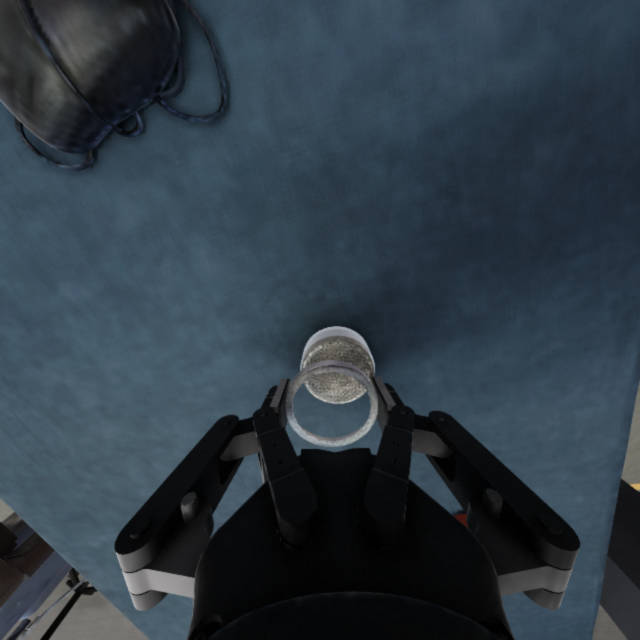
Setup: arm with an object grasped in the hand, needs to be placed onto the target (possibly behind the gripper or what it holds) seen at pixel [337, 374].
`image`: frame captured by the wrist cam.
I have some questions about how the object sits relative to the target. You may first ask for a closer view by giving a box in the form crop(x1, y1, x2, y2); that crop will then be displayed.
crop(240, 320, 430, 510)
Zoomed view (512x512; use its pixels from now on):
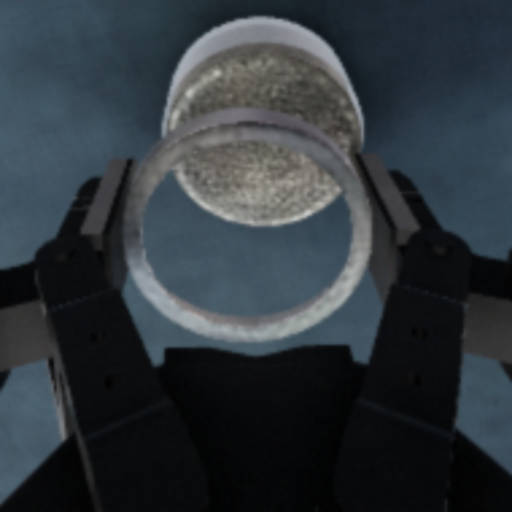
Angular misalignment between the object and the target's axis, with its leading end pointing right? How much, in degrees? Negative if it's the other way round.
-2
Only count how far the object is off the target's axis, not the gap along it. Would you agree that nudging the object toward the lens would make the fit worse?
No
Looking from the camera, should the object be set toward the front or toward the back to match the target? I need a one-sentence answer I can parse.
It should be set toward the front.
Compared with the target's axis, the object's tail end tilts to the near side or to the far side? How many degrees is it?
5° to the near side
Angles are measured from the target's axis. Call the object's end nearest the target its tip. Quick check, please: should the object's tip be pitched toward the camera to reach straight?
Yes
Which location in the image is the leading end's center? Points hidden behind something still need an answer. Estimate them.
[245, 218]
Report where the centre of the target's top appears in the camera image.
[263, 146]
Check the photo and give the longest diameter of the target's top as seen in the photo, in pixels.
197
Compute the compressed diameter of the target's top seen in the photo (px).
171
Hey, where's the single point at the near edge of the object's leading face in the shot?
[238, 107]
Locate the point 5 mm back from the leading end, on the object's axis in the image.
[246, 230]
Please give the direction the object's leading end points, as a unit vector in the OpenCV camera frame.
[0.01, -0.23, 0.97]
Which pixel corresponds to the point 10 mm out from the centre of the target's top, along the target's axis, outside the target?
[264, 167]
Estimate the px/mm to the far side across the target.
3.1
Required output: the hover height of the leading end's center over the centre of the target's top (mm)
17.6
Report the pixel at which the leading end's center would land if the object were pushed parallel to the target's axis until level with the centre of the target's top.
[244, 177]
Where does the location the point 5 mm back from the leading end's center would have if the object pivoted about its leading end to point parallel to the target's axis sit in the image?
[246, 232]
